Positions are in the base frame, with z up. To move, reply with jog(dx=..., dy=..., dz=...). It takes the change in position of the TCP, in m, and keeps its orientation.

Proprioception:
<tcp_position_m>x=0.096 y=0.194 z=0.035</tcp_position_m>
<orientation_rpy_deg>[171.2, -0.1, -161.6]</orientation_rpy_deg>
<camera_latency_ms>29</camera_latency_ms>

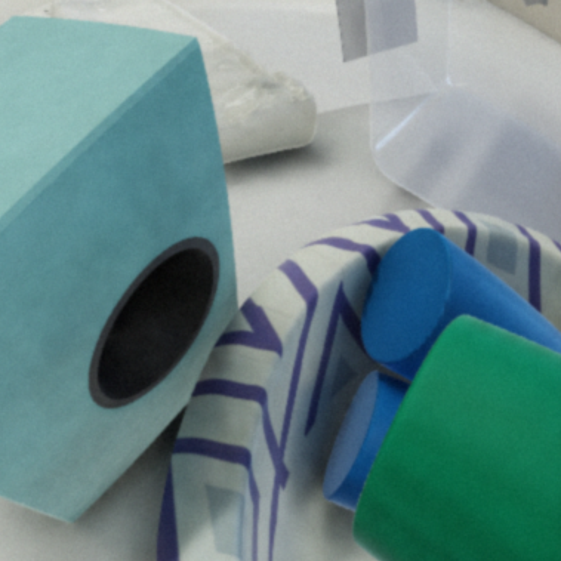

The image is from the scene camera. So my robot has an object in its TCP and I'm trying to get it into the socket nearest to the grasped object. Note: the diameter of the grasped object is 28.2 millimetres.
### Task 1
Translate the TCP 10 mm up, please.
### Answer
jog(dx=0.000, dy=0.000, dz=0.010)
